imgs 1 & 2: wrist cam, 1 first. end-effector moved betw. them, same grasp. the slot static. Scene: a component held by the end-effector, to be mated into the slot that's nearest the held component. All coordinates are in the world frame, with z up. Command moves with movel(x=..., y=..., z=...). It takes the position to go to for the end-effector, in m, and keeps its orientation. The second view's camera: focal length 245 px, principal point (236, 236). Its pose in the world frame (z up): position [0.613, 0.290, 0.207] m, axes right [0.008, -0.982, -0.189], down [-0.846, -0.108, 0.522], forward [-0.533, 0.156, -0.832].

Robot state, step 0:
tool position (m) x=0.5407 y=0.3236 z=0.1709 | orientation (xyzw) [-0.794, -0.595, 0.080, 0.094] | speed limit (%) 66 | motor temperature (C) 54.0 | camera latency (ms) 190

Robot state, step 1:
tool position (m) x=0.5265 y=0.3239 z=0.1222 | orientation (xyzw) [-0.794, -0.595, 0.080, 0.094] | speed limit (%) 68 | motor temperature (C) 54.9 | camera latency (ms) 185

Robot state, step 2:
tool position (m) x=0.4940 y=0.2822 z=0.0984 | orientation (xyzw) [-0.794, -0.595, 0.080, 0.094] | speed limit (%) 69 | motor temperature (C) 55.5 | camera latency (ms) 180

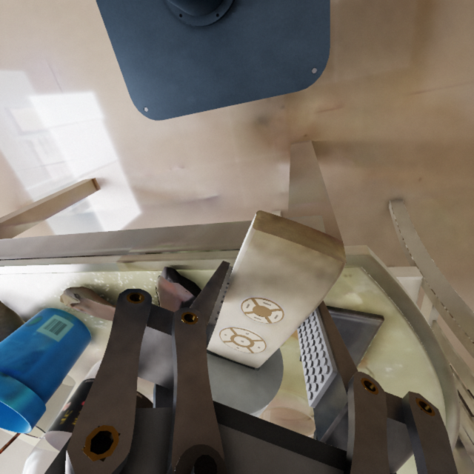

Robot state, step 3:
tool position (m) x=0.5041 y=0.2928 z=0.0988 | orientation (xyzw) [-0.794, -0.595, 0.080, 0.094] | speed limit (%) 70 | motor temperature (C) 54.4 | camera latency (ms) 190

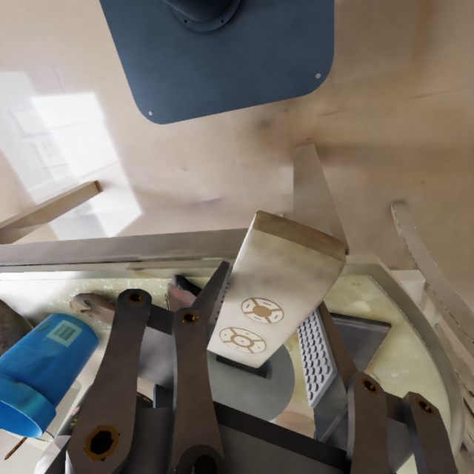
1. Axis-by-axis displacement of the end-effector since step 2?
x=0.0101 y=0.0106 z=0.0004
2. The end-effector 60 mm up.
movel(x=0.5041, y=0.2928, z=0.1588)
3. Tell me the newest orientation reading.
[-0.794, -0.595, 0.080, 0.094]
